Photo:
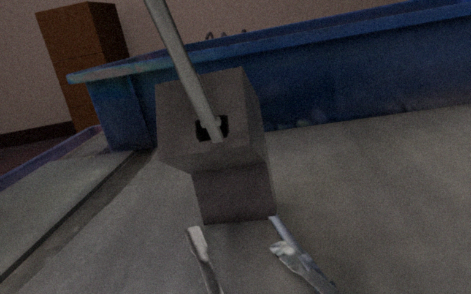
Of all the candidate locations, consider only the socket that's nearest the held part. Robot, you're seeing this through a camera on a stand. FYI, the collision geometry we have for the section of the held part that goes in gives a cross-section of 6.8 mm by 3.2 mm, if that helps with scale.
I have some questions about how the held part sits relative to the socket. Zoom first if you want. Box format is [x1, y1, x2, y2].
[170, 60, 300, 190]
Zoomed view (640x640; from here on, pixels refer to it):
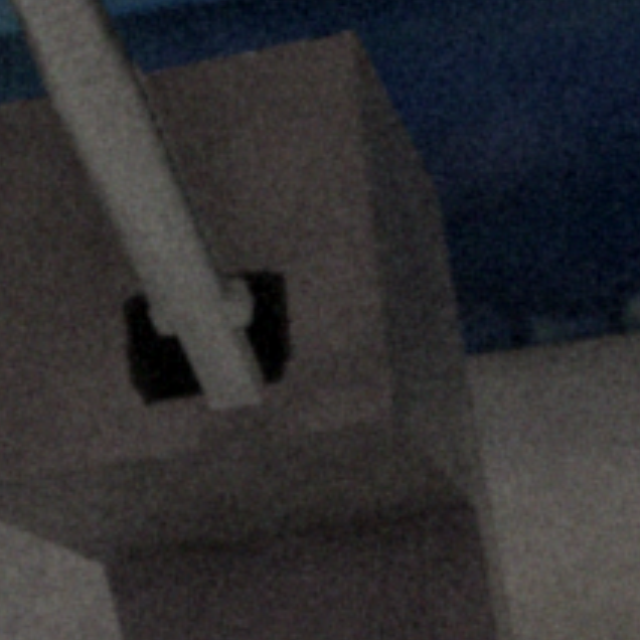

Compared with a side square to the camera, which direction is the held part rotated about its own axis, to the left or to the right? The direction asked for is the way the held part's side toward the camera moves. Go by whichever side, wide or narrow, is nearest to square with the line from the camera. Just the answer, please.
left

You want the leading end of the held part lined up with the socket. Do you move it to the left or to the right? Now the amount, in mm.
left, 3.4 mm

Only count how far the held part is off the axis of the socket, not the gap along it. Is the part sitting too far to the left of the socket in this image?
No

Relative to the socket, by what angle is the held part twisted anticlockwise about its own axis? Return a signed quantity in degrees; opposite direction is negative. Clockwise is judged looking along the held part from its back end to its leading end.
-2

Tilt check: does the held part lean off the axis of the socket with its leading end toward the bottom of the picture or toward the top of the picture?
down

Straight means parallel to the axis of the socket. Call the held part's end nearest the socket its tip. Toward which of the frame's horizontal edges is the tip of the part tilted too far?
Toward the bottom edge

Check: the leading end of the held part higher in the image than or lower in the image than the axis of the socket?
lower

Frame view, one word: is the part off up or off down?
down

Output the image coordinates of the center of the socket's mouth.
(207, 336)

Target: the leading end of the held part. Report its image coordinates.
(238, 393)

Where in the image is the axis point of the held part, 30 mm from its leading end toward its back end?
(106, 97)

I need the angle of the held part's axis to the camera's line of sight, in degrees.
42 deg

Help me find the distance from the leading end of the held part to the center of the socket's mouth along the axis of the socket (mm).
2.9 mm

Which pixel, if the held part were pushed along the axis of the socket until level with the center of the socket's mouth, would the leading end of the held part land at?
(249, 402)
